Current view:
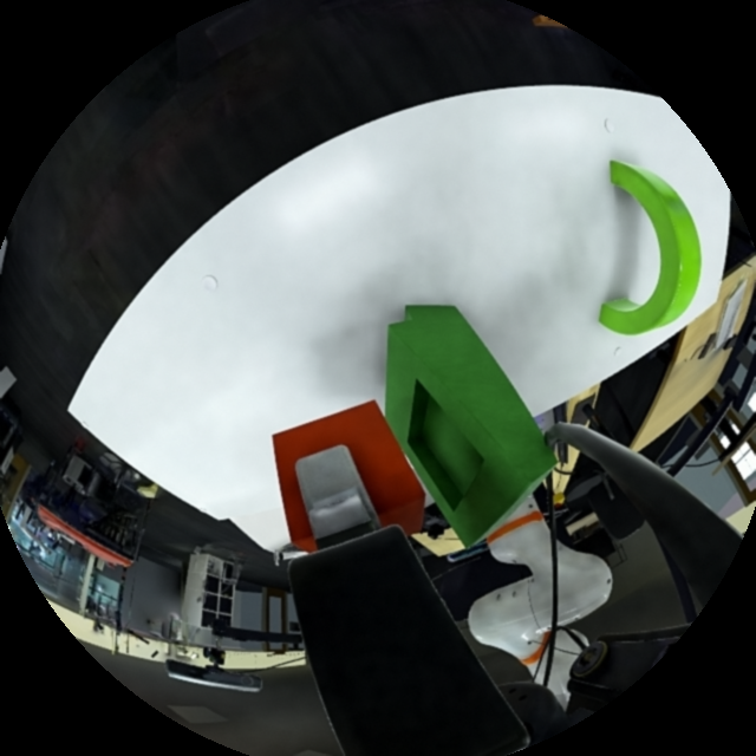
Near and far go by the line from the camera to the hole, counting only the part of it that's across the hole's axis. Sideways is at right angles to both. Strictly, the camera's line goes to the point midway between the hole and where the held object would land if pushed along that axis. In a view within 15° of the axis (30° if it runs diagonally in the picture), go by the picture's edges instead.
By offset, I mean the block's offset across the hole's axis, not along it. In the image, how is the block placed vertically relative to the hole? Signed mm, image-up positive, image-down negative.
-2.4 mm
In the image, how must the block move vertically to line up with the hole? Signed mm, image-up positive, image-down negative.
+2.4 mm
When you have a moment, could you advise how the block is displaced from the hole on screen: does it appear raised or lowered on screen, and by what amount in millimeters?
Lowered, 2.4 mm
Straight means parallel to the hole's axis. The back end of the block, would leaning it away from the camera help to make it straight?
No
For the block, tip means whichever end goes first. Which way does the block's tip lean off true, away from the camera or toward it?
Toward
